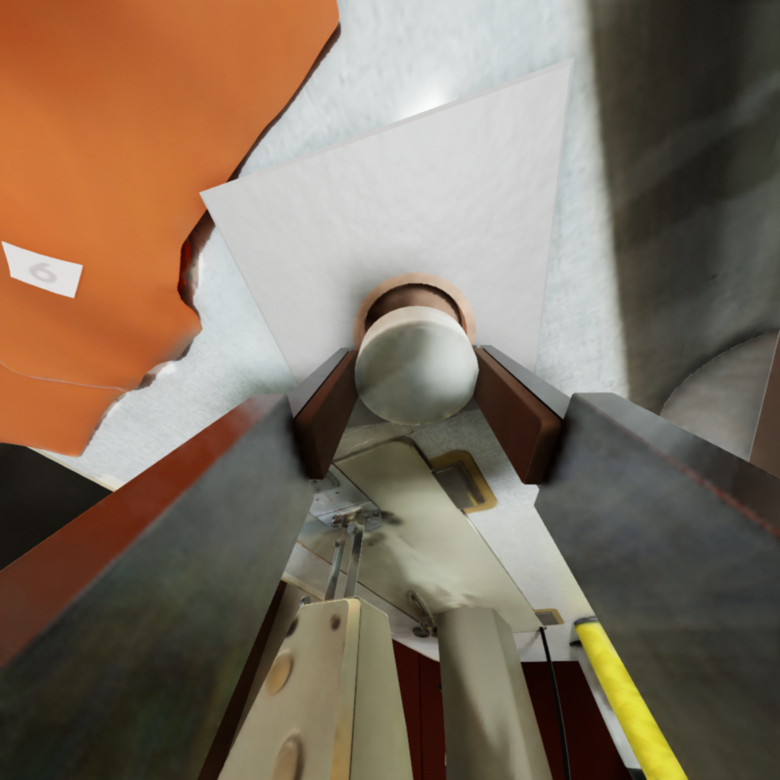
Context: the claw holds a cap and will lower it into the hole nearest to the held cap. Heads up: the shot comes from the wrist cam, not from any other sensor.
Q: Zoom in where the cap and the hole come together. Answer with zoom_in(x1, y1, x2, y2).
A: zoom_in(280, 210, 510, 440)
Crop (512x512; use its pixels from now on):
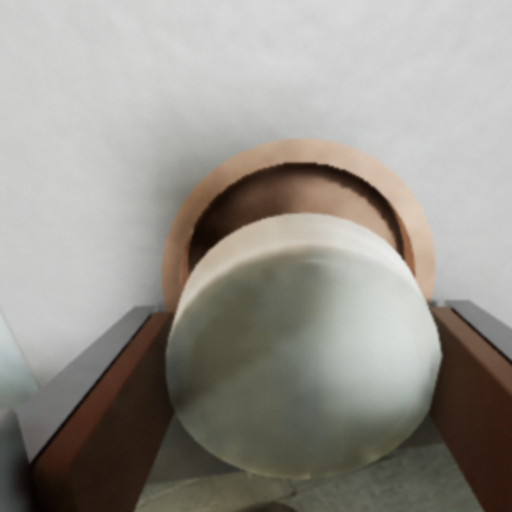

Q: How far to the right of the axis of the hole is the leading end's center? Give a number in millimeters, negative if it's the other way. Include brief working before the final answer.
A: Leading end at (296, 331), hole at (295, 289)
Gap along the axis ≈ 9.2 mm
Pushed straight in, it lands at (295, 310)
Its miss has a component of 1.8 px left
Scale that way ≈ 5.39 px/mm
Offset = 1.8 / 5.39 = 0.3 mm
So: -0.3

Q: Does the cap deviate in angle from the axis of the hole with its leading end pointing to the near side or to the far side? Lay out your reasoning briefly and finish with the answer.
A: If it were straight, the cap would be seen about 25° from end-on
It's seen about 31° from end-on
Its rear end leans 31 - 25 = 6° to the far side, so its leading end points to the near side
So: near side

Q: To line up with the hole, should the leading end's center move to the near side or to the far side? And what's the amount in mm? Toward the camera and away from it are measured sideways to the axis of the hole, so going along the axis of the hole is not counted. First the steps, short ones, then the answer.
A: Leading end at (296, 331), hole at (295, 289)
Gap along the axis ≈ 9.2 mm
Pushed straight in, it lands at (295, 310)
Its miss has a component of 21.4 px to the far side
Scale that way ≈ 5.06 px/mm
Offset = 21.4 / 5.06 = 4.2 mm
So: 4.2 mm to the near side
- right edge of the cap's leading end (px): (419, 320)
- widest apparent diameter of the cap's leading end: 242 px
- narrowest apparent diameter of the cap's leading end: 208 px
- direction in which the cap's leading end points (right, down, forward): [0.04, -0.62, 0.78]
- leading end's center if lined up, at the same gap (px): (297, 308)
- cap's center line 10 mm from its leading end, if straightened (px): (298, 358)
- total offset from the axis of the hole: 4.2 mm
